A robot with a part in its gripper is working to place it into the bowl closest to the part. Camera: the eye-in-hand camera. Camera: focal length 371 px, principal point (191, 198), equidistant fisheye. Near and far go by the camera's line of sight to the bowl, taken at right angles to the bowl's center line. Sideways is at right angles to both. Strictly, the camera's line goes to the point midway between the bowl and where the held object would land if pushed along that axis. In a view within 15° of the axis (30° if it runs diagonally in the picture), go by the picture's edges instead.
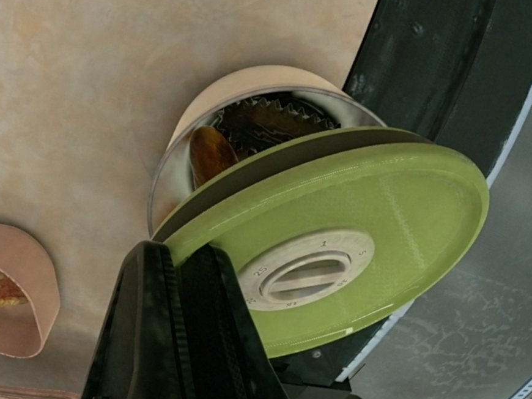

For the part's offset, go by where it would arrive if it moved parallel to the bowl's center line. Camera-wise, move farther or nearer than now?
Farther

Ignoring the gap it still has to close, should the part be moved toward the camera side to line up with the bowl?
No

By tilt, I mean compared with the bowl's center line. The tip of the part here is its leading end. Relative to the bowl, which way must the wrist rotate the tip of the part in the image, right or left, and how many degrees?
Right, 4 degrees

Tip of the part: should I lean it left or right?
Right.

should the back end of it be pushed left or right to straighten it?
left

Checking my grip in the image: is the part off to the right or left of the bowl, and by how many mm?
Right, 4.6 mm

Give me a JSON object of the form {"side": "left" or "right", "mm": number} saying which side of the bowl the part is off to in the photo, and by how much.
{"side": "right", "mm": 4.6}

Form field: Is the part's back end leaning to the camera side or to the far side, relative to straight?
The back end leans 24° to the far side.

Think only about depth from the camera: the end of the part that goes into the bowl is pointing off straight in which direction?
Toward the camera

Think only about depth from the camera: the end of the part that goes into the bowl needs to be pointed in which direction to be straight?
Away from the camera
